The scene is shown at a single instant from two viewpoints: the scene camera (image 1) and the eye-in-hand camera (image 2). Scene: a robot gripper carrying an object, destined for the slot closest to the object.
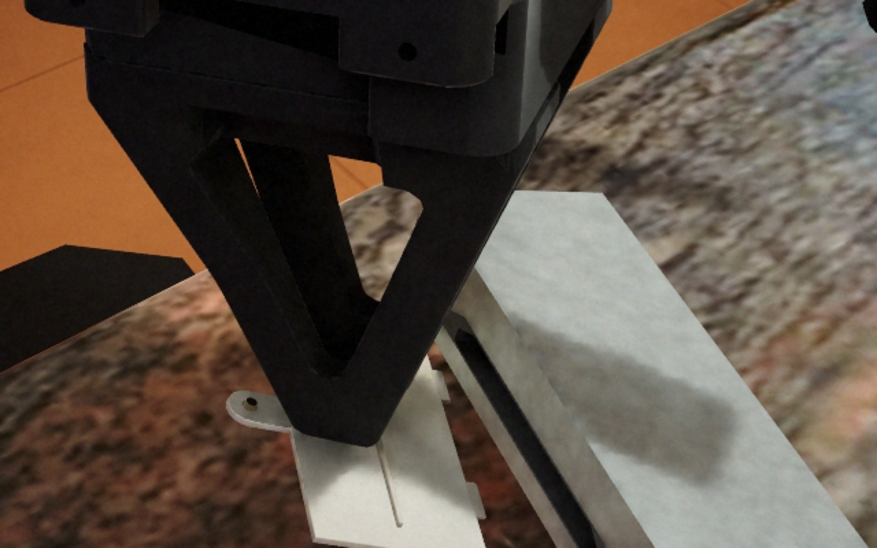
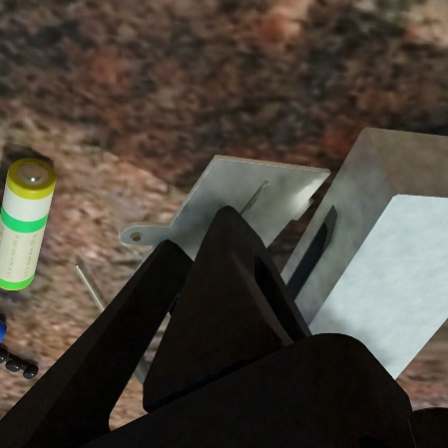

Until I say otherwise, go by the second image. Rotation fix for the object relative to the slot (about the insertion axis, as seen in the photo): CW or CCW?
CCW
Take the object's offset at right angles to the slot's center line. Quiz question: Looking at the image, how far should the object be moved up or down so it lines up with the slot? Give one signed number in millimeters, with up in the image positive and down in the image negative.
-15.9 mm
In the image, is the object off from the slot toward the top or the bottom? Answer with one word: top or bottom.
top
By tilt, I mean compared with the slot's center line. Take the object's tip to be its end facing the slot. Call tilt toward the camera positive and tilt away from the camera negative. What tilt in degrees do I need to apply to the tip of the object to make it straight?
+10°
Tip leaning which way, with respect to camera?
Away from the camera.
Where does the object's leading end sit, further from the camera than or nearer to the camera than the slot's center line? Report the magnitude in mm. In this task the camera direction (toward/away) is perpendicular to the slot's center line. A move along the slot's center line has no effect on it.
nearer, 2.4 mm
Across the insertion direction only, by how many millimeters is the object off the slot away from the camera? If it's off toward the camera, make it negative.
-2.4 mm
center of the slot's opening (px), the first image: (524, 437)
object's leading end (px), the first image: (462, 442)
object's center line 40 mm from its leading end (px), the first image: (249, 408)
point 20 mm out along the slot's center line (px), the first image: (418, 440)
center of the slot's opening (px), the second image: (283, 304)
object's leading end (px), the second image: (277, 242)
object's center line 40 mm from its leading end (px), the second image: (135, 233)
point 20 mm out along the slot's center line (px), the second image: (211, 303)
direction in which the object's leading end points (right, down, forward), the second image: [0.84, 0.11, 0.54]
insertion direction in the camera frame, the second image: [0.92, 0.08, 0.38]
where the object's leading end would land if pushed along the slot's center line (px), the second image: (288, 242)
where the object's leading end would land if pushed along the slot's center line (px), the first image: (479, 442)
